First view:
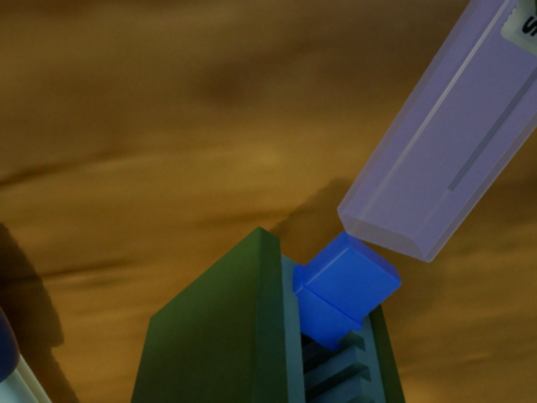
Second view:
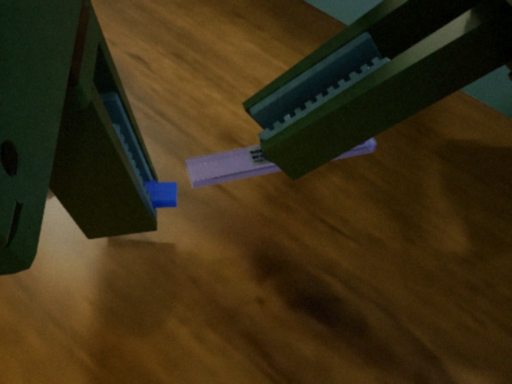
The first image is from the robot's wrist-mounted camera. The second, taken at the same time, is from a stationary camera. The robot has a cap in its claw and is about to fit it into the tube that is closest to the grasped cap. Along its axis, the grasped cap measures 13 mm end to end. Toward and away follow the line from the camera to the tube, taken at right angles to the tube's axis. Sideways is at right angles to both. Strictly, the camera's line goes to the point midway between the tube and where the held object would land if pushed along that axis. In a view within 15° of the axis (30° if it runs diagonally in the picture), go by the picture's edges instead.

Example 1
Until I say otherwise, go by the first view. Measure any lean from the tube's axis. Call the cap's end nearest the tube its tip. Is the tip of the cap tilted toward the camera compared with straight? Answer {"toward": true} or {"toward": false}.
{"toward": false}
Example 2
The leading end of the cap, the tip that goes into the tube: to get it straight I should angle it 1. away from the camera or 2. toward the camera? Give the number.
2
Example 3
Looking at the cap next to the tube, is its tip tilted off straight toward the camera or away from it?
Its tip is tilted off away from the camera.
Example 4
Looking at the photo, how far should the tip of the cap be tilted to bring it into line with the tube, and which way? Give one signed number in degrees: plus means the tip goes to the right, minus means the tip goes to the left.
-12°
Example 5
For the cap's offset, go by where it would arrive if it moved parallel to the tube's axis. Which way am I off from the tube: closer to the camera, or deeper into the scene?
Deeper into the scene.
